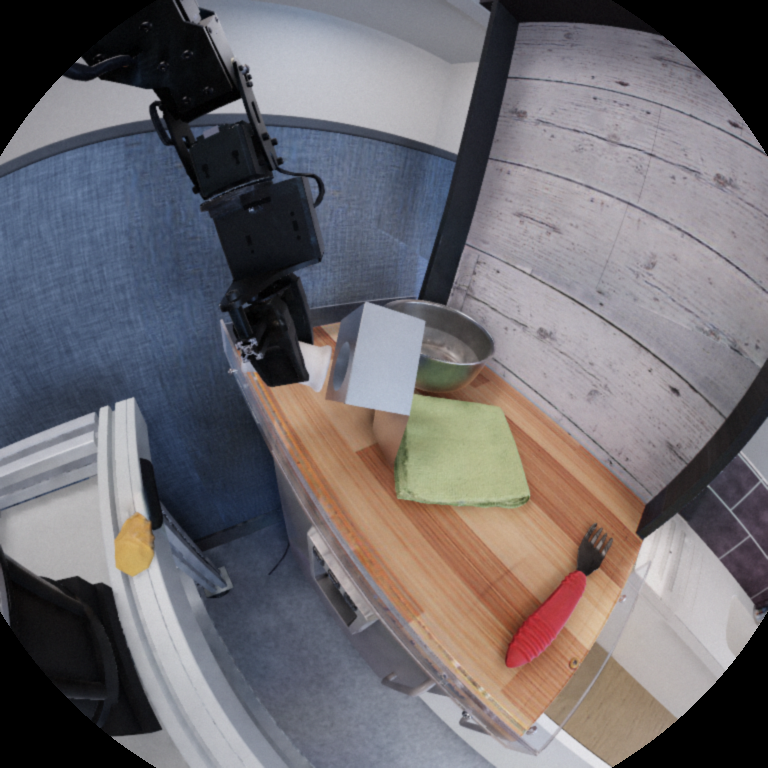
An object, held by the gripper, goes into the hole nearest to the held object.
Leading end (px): (325, 369)
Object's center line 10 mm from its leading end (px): (310, 365)
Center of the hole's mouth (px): (340, 366)
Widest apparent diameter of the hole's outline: 50 px
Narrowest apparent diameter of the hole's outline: 12 px

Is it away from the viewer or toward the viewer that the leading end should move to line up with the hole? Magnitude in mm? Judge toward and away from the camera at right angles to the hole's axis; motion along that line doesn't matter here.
Can't tell exactly from this view: somewhere between 11.0 mm toward and 0.0 mm. A closer look or another angle would help.

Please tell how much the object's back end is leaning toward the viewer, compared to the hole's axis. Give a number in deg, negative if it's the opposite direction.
-5
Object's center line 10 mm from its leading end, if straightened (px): (310, 366)
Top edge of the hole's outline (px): (346, 341)
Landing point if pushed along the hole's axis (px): (337, 372)
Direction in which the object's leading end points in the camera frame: [0.92, 0.25, 0.31]
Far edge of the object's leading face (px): (322, 368)
